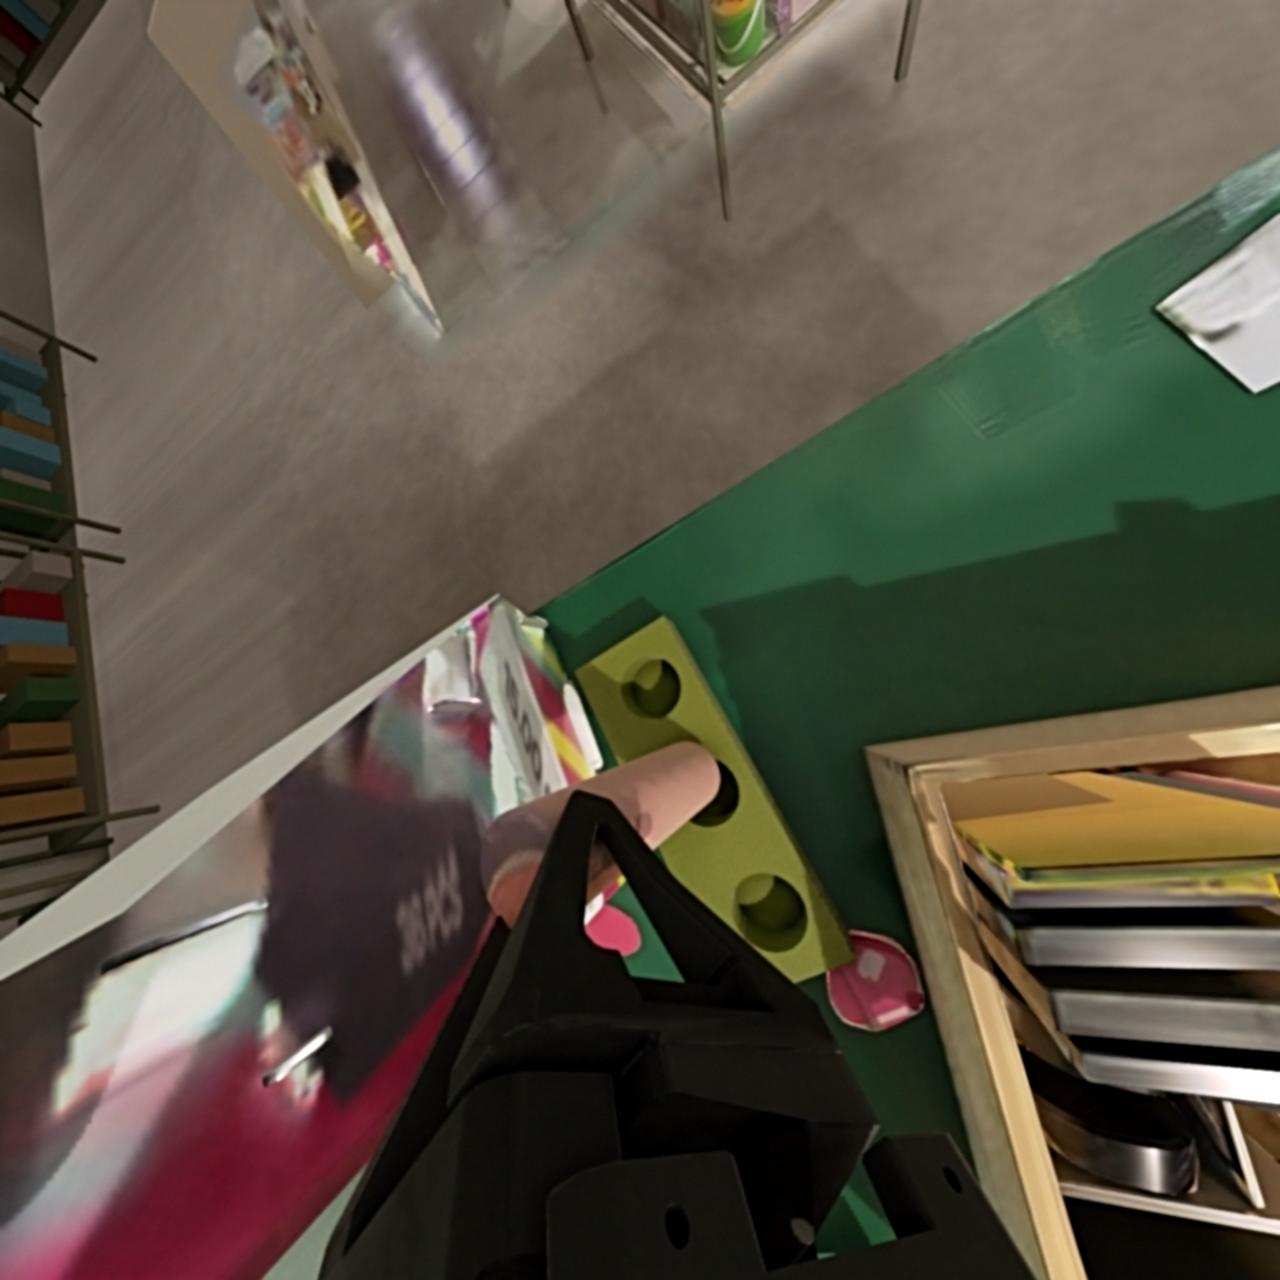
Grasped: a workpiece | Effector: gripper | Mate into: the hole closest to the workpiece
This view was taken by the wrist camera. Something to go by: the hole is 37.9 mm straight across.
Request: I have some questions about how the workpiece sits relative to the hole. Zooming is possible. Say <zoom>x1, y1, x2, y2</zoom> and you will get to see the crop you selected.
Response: <zoom>590, 670, 800, 880</zoom>
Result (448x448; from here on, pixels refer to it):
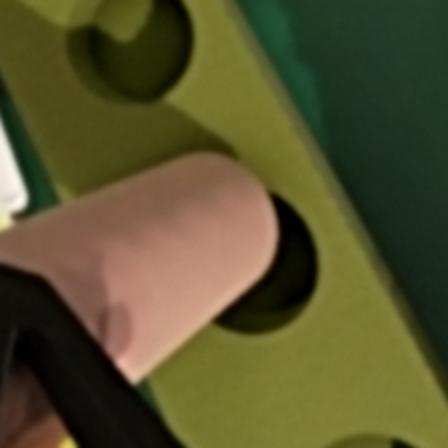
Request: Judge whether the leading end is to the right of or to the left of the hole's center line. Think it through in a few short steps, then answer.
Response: Leading end at [212, 221], hole at [244, 259]
Gap along the axis ≈ 5.2 mm
Pushed straight in, it lands at [216, 217]
Its miss has a component of 28.0 px left
Scale that way ≈ 3.76 px/mm
Offset = 28.0 / 3.76 = 7.4 mm
=> left
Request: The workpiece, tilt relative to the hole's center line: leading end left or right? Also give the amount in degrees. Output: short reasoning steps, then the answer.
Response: Leading end at [212, 221]
50 mm back along its center line: [123, 274]
If it were straight, that would be at [162, 263]
The difference has a component of 40.6 px left
At about 4.59 px/mm, that's 40.6 / 4.59 = 8.8 mm
Its tail end leans asin(8.8 / 50) = 10° that way, so its leading end points right
=> 10 degrees right
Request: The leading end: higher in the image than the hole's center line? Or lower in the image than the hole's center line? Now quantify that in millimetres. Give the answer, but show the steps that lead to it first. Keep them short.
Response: Leading end at [212, 221], hole at [244, 259]
Gap along the axis ≈ 5.2 mm
Pushed straight in, it lands at [216, 217]
Its miss has a component of 39.5 px toward the top of the picture
Scale that way ≈ 3.92 px/mm
Offset = 39.5 / 3.92 = 10.1 mm
=> 10.1 mm higher
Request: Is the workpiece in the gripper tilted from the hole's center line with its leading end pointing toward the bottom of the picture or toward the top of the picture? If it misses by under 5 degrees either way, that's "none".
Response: none
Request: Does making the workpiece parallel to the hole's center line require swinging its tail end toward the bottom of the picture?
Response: no
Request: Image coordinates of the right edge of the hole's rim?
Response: [319, 264]
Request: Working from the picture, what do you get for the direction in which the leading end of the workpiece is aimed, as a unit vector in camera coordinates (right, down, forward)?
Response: [0.48, 0.06, 0.88]
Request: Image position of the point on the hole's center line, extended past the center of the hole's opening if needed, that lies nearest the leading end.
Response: [241, 263]
